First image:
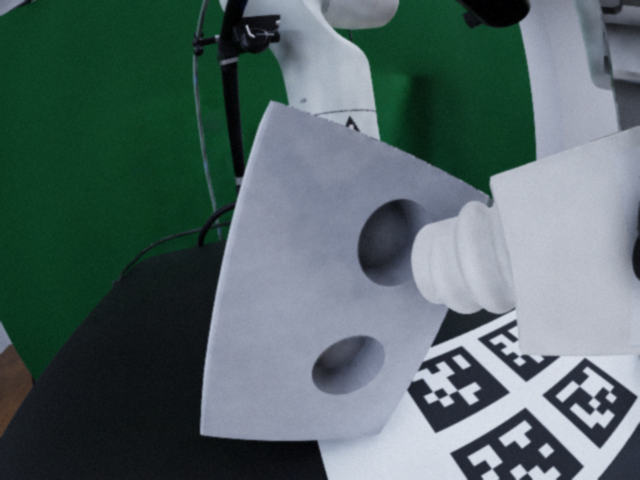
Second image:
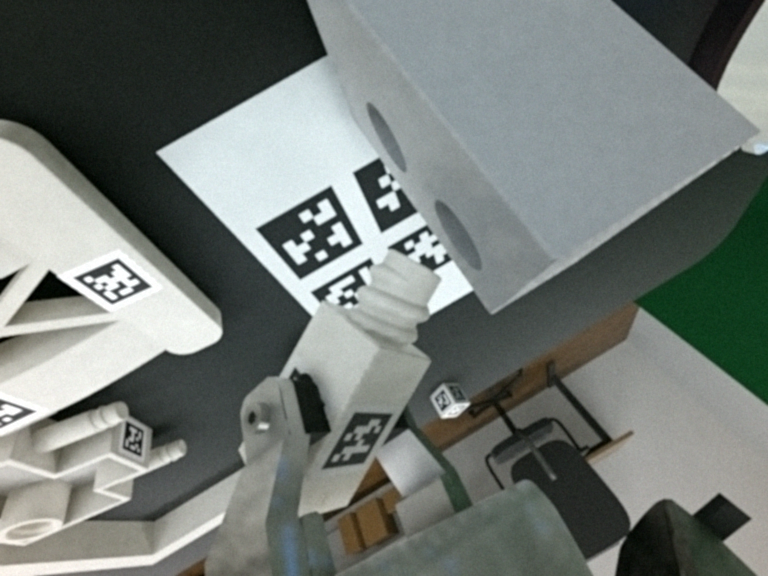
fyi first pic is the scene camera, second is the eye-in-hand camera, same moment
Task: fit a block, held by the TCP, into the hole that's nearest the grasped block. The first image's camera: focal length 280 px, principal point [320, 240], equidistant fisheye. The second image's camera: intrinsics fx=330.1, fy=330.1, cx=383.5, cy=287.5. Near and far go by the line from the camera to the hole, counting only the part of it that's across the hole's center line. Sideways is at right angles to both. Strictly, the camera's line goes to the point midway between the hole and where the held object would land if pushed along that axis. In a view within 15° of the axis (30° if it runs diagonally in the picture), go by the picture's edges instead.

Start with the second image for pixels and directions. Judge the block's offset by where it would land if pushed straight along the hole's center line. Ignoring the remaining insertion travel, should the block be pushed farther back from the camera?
No.
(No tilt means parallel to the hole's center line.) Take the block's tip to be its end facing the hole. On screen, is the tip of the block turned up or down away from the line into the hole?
up
